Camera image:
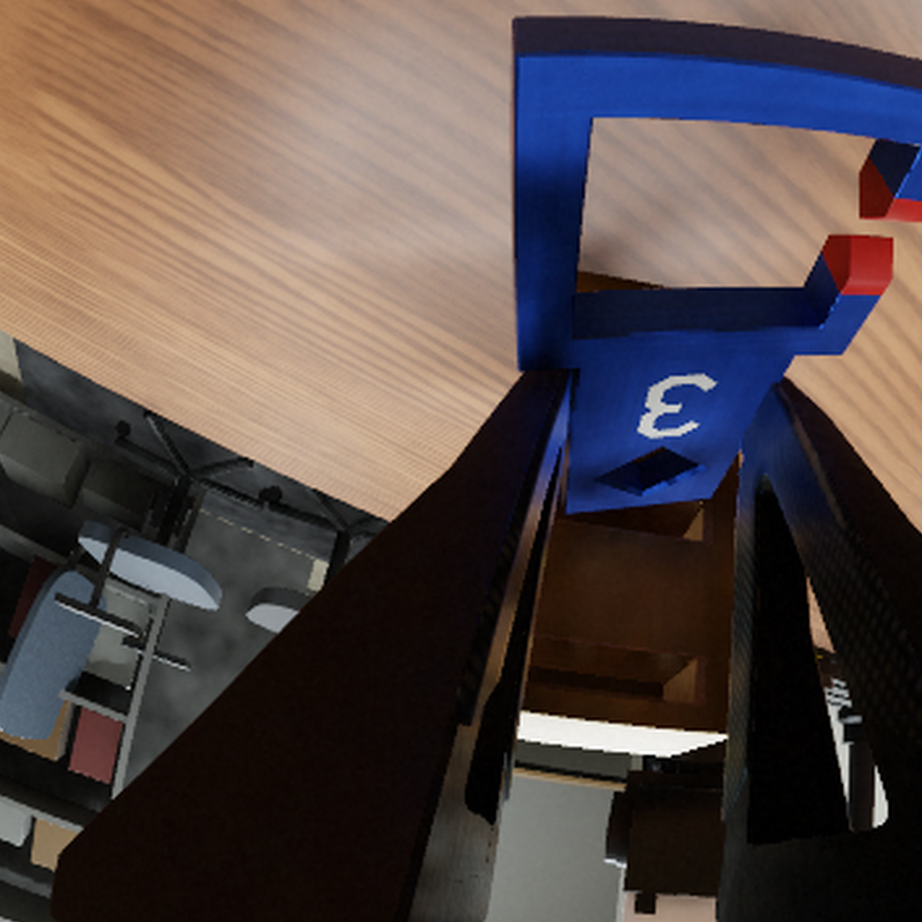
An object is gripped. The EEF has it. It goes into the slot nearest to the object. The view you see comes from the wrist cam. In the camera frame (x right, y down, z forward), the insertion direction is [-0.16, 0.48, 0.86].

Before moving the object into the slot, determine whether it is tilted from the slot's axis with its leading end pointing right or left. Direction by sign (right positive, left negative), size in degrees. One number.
1
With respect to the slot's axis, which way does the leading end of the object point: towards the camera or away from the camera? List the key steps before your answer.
Leading end at x=636, y=489
50 mm back along its center line: x=693, y=318
If it were straight, that would be at x=709, y=301
The difference has a component of 21.0 px towards the camera
At about 5.61 px/mm, that's 21.0 / 5.61 = 3.7 mm
Its rear end leans asin(3.7 / 50) = 4° that way, so its leading end points away from the camera
Answer: Away
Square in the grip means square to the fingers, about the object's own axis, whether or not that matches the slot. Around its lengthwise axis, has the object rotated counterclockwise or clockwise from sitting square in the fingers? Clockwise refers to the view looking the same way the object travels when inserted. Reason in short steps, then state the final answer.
Across its leading end, its midline runs from x=561, y=496 to x=707, y=481
Square in the fingers, that would run from x=561, y=479 to x=709, y=498
So it's rolled about 15° counterclockwise
Answer: Counterclockwise
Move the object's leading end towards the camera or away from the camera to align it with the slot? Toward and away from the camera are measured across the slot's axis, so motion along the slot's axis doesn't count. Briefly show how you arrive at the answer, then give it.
Leading end at x=636, y=489, slot at x=628, y=509
Gap along the axis ≈ 2.5 mm
Pushed straight in, it lands at x=633, y=495
Its miss has a component of 15.7 px away from the camera
Scale that way ≈ 4.67 px/mm
Offset = 15.7 / 4.67 = 3.4 mm
Answer: Towards
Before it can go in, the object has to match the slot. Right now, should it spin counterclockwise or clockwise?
clockwise
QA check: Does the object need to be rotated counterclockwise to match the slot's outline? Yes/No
No
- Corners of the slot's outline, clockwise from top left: x=554, y=478, x=703, y=502, x=702, y=541, x=547, y=517
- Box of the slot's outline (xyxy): [547, 478, 703, 541]
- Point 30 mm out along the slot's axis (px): x=662, y=421
